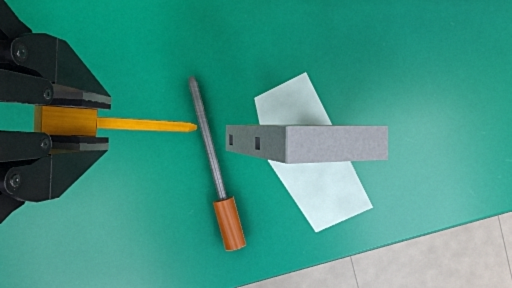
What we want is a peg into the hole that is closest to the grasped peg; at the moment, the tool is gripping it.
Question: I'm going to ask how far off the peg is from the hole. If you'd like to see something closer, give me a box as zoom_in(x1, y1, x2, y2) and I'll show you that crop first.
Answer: zoom_in(130, 70, 260, 200)
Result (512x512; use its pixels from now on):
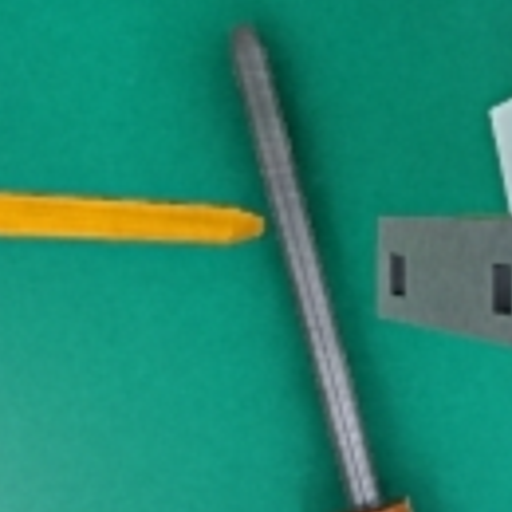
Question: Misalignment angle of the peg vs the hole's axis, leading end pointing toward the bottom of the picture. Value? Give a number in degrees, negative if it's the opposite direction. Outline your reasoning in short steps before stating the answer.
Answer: Leading end at [258, 225]
30 mm back along its center line: [52, 215]
If it were straight, that would be at [28, 226]
The difference has a component of 9.3 px toward the top of the picture
At about 7.99 px/mm, that's 9.3 / 7.99 = 1.2 mm
Its back end leans asin(1.2 / 30) = 2° that way, so its leading end points toward the bottom of the picture
Answer: +2
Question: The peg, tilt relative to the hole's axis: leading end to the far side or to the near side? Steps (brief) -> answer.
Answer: If it were straight, the peg would be seen about 76° from end-on
It's seen about 57° from end-on
Its back end leans 76 - 57 = 19° to the near side, so its leading end points to the far side
Answer: Far side
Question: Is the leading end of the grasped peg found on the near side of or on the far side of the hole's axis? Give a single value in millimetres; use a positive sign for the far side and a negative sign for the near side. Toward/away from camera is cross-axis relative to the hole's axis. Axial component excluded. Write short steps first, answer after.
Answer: Leading end at [258, 225], hole at [397, 275]
Gap along the axis ≈ 18.1 mm
Pushed straight in, it lands at [385, 225]
Its miss has a component of 11.3 px to the far side
Scale that way ≈ 2.3 px/mm
Offset = 11.3 / 2.3 = 4.9 mm
Answer: +4.9
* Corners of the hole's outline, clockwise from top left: [391, 253], [404, 254], [404, 297], [391, 295]
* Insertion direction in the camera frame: [0.92, -0.02, 0.38]
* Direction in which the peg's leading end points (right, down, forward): [0.74, 0.01, 0.67]
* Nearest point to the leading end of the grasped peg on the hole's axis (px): [268, 277]
